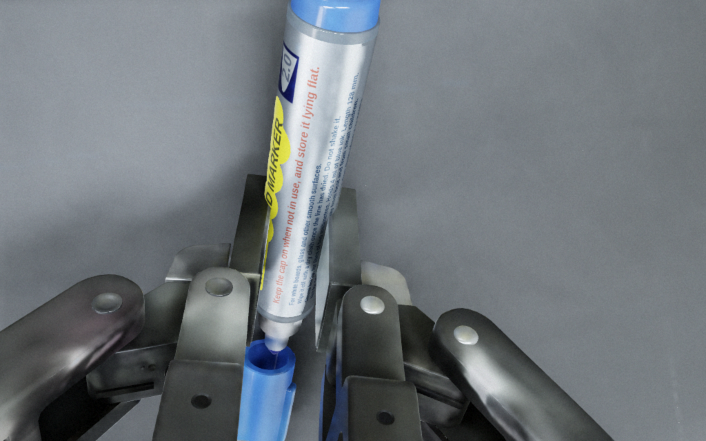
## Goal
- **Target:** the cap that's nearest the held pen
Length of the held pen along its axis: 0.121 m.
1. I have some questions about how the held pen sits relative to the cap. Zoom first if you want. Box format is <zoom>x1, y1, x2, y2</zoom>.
<zoom>220, 270, 360, 410</zoom>
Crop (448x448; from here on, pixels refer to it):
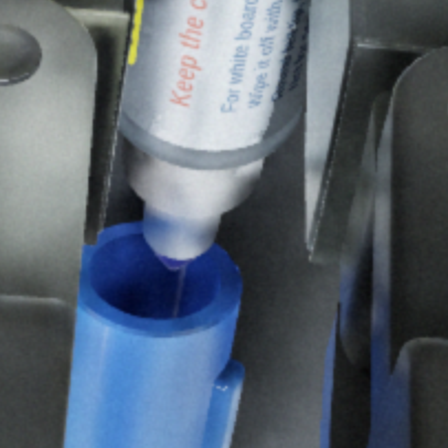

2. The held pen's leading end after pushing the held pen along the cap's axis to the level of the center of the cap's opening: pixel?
(171, 277)

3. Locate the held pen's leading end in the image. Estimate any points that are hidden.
(173, 264)

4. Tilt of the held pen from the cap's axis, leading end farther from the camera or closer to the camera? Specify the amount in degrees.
farther, 18 degrees

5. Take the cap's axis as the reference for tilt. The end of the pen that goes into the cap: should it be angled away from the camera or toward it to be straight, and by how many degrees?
Toward the camera, 18°

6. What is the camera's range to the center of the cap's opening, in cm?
19.8 cm

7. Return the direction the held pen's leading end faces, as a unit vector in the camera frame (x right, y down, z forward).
[-0.19, 0.71, 0.67]

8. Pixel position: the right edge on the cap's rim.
(221, 284)

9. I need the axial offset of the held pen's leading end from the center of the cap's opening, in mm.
1.6 mm

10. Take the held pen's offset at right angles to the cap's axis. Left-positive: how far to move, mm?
1.6 mm

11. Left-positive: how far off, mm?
-1.6 mm

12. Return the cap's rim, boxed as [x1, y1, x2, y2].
[88, 233, 220, 319]

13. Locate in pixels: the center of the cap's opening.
(154, 274)

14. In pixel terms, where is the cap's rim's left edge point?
(88, 265)

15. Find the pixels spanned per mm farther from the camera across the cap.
6.5

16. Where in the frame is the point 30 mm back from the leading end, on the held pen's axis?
(207, 72)
